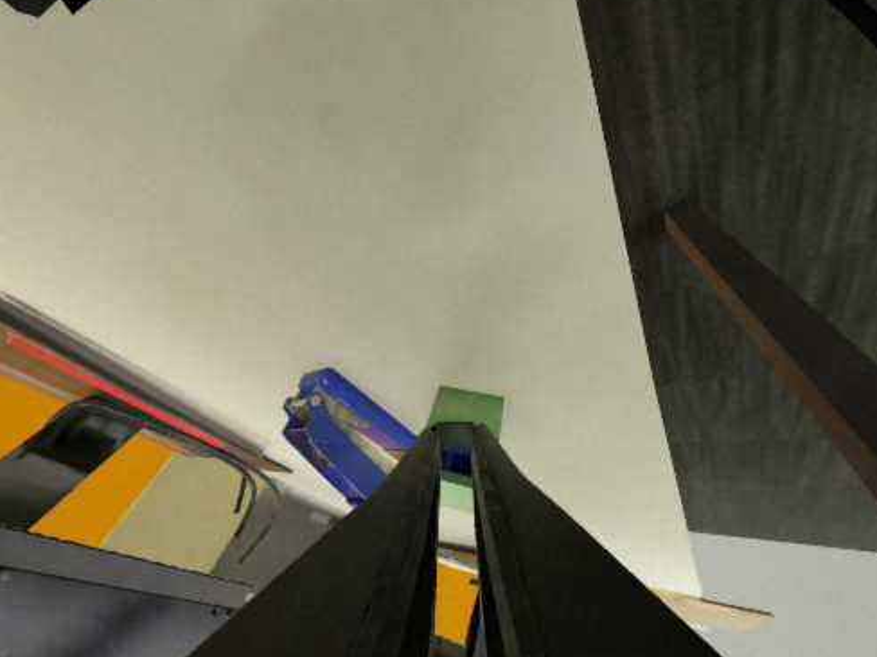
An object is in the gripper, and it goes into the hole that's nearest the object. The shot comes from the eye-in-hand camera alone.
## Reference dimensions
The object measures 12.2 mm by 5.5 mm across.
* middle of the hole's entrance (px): [463, 462]
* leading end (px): [456, 456]
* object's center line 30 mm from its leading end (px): [455, 434]
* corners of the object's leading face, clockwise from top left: [442, 449], [471, 449], [471, 464], [441, 464]
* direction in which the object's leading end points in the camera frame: [0.01, 0.64, 0.77]
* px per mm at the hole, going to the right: 2.3
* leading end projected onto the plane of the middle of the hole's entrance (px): [457, 462]
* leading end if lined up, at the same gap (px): [463, 456]
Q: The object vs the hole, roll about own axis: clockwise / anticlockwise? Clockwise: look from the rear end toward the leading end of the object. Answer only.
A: anticlockwise
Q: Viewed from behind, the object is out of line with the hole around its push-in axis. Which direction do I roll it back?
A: Clockwise
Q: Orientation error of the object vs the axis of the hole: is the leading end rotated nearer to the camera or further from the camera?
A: further
